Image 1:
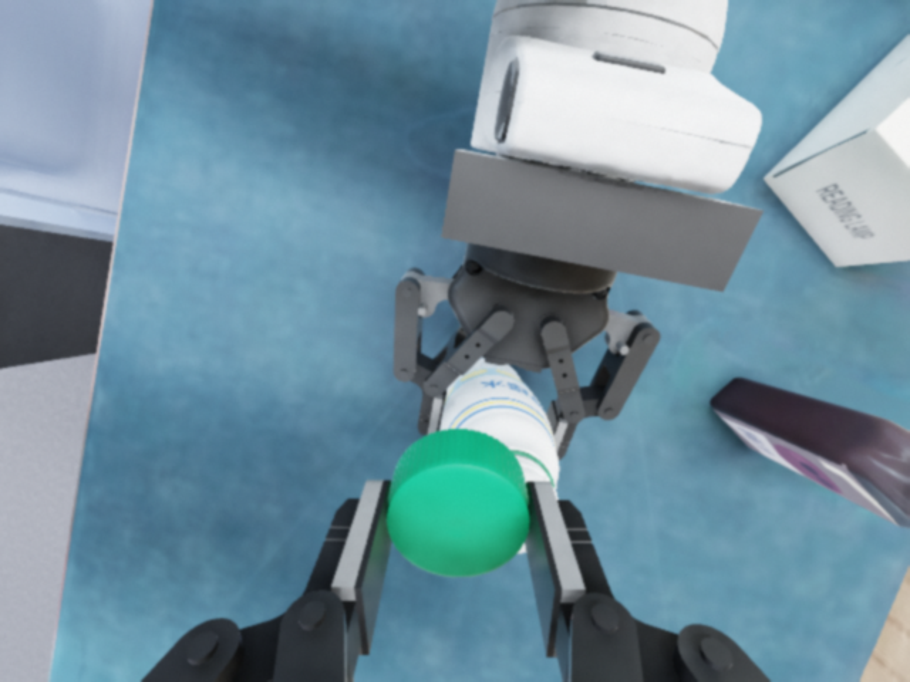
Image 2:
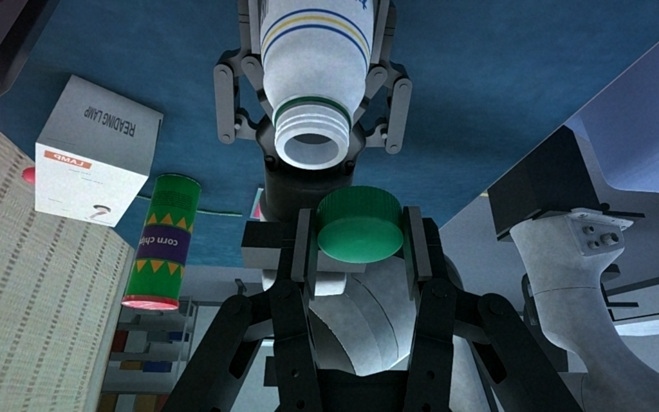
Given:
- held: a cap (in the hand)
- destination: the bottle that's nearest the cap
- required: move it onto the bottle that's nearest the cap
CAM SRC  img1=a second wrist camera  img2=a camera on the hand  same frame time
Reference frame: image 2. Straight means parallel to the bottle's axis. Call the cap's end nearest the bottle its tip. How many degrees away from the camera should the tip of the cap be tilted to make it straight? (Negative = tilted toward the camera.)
-13°
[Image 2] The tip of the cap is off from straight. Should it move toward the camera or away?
toward
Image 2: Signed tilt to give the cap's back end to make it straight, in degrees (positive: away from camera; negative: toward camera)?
+13°
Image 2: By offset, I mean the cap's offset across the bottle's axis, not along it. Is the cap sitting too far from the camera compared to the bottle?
Yes
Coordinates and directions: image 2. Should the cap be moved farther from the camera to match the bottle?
No
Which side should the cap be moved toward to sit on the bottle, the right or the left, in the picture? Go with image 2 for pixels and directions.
left
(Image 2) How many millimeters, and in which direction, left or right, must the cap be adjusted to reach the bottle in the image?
23.3 mm, left
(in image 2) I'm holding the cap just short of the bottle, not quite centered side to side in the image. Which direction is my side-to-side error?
Rightward.
